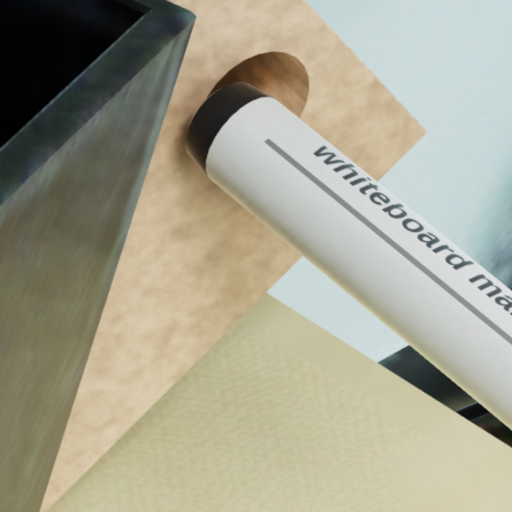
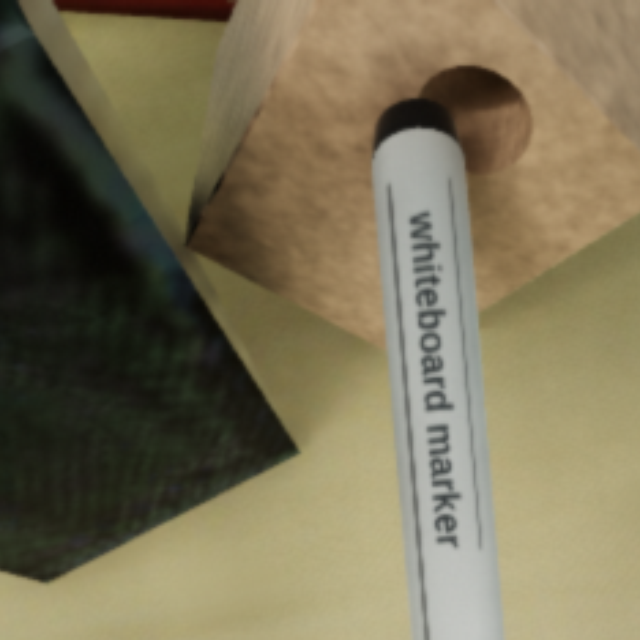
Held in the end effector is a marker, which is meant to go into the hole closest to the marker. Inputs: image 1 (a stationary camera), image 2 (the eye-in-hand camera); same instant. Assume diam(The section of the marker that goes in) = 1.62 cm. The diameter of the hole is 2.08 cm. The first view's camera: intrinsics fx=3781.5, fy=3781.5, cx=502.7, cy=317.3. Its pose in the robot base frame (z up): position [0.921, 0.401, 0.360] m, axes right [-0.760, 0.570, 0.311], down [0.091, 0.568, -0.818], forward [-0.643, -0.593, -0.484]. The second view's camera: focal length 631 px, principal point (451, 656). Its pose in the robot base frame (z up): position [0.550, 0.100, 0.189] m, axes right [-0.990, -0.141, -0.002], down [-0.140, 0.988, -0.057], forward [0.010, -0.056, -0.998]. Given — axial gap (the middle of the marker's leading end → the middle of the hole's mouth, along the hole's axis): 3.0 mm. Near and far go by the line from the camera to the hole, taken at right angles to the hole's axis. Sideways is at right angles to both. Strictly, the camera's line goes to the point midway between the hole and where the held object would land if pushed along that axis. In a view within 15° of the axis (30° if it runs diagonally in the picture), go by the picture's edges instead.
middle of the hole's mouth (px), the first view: (254, 107)
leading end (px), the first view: (215, 116)
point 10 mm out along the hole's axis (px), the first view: (287, 141)
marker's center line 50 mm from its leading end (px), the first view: (438, 299)
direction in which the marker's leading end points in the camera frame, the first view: [-0.71, -0.58, 0.41]
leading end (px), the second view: (415, 129)
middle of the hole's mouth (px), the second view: (473, 124)
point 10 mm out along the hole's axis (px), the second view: (465, 178)
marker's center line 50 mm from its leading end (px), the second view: (439, 415)
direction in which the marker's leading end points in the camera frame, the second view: [-0.08, -1.00, 0.00]
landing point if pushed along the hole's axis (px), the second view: (417, 113)
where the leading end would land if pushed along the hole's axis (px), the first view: (205, 106)
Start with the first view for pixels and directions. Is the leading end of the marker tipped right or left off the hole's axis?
left
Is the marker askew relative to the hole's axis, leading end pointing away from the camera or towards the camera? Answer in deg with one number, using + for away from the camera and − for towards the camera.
-12
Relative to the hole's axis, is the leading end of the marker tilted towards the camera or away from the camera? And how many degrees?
towards, 12 degrees
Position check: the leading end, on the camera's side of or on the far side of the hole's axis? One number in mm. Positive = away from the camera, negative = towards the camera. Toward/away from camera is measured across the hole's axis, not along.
-8.2
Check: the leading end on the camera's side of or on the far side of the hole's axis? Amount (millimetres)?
camera's side, 8.2 mm
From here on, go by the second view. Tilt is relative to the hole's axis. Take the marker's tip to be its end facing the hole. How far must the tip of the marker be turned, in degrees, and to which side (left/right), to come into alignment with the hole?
13 degrees, right
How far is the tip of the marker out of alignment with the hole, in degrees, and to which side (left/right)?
13 degrees, left
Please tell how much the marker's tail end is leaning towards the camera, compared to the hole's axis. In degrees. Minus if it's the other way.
-1
